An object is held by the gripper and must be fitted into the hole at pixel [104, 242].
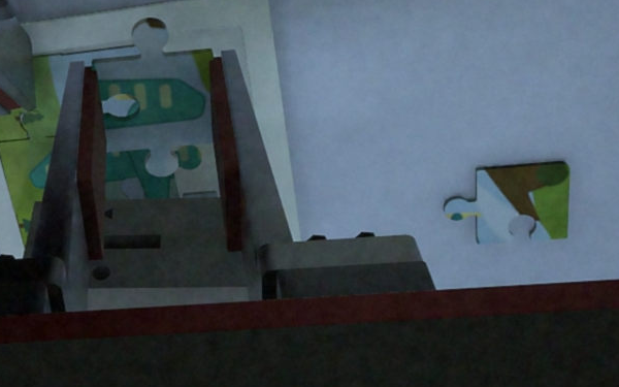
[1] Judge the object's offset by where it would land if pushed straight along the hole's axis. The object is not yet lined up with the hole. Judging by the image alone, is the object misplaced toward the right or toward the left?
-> Toward the right

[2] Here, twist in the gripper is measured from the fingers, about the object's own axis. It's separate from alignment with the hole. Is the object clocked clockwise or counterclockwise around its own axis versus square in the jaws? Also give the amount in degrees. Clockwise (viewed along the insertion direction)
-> counterclockwise, 1°

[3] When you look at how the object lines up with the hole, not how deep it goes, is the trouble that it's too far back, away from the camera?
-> No

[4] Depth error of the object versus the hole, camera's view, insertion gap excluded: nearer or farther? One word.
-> nearer

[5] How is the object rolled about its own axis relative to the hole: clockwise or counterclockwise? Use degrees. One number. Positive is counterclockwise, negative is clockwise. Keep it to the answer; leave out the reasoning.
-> 6

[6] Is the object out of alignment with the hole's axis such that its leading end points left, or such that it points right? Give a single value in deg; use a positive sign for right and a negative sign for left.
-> -1
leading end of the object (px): x=162, y=174
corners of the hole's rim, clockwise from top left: x=51, y=236, x=161, y=234, x=160, y=248, x=48, y=250
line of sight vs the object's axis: 45°
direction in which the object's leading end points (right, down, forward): [0.10, 0.78, 0.62]
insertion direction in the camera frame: [0.12, 0.78, 0.61]
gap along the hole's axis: 26.1 mm
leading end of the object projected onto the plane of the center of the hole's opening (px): x=171, y=241
